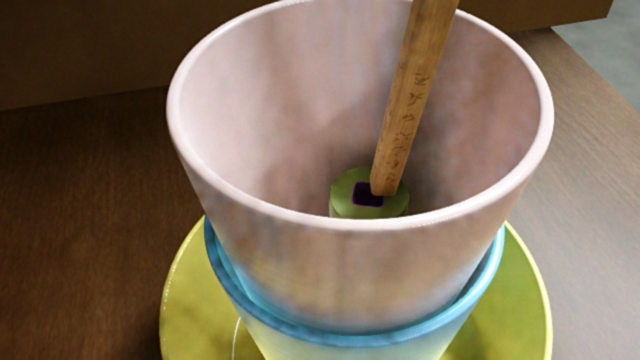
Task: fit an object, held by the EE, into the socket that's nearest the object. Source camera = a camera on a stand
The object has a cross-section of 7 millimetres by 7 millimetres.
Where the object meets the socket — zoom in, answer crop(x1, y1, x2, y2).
crop(300, 100, 420, 220)
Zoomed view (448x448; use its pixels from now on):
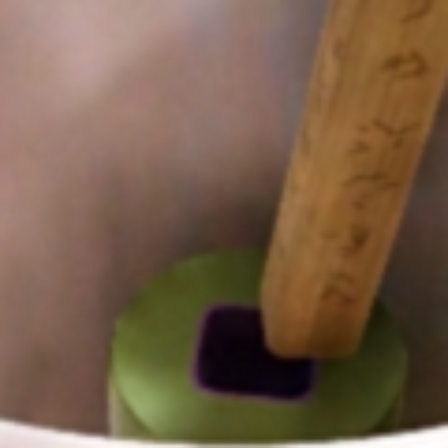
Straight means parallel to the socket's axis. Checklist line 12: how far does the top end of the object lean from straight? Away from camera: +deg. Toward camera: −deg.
-9°
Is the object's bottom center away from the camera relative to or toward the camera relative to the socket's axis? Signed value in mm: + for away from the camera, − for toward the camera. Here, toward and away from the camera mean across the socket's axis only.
2.1
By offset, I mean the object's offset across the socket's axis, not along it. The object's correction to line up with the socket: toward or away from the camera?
Toward
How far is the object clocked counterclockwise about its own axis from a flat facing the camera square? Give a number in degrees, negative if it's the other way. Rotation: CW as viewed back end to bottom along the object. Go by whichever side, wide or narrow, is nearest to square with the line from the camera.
21
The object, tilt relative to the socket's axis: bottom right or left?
Left
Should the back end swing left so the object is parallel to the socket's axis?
Yes
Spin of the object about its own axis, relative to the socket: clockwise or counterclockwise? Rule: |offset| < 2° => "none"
Counterclockwise
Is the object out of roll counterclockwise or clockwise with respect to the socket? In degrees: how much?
Counterclockwise, 14°
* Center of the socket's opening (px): (257, 351)
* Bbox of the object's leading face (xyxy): [255, 281, 360, 363]
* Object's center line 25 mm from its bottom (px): (367, 112)
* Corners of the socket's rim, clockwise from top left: (207, 304), (319, 315), (309, 402), (192, 388)
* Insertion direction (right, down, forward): [0.03, 0.68, 0.73]
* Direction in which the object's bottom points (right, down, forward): [-0.05, 0.55, 0.84]
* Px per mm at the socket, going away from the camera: 10.0
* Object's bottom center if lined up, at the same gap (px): (257, 339)
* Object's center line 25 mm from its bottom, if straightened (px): (328, 64)
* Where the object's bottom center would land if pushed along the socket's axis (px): (306, 334)
